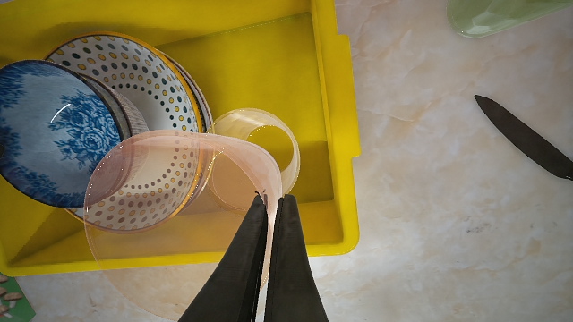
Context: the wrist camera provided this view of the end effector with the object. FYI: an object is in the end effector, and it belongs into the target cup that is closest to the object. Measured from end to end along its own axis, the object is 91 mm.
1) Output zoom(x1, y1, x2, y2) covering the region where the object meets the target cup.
zoom(140, 90, 350, 300)
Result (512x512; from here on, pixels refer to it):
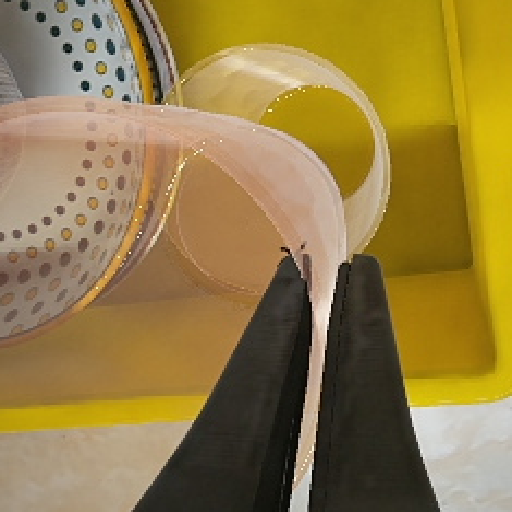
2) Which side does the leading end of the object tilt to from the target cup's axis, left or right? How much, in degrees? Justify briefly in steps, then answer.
Leading end at x=253, y=218
50 mm back along its center line: x=188, y=269
If it were straight, that would be at x=188, y=266
The difference has a component of 0.4 px right
At about 3.95 px/mm, that's 0.4 / 3.95 = 0.1 mm
Its rear end leans asin(0.1 / 50) = 0° that way
Answer: 0°
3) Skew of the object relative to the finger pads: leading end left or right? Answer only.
Right
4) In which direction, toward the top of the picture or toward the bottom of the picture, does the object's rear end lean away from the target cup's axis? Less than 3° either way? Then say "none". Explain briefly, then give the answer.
Leading end at x=253, y=218
50 mm back along its center line: x=188, y=269
If it were straight, that would be at x=188, y=266
The difference has a component of 2.3 px toward the bottom of the picture
At about 4.0 px/mm, that's 2.3 / 4.0 = 0.6 mm
Its rear end leans asin(0.6 / 50) = 1° that way, so its leading end points toward the top of the picture
Answer: none
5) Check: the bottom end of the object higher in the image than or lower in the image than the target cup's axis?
Lower
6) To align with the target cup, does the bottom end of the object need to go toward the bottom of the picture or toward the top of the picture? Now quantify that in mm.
15.2 mm up
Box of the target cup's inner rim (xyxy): [152, 51, 384, 287]
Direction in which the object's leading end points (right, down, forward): [0.12, -0.16, 0.98]
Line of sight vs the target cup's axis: 19°
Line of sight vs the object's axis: 23°
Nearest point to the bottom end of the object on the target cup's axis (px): x=261, y=173
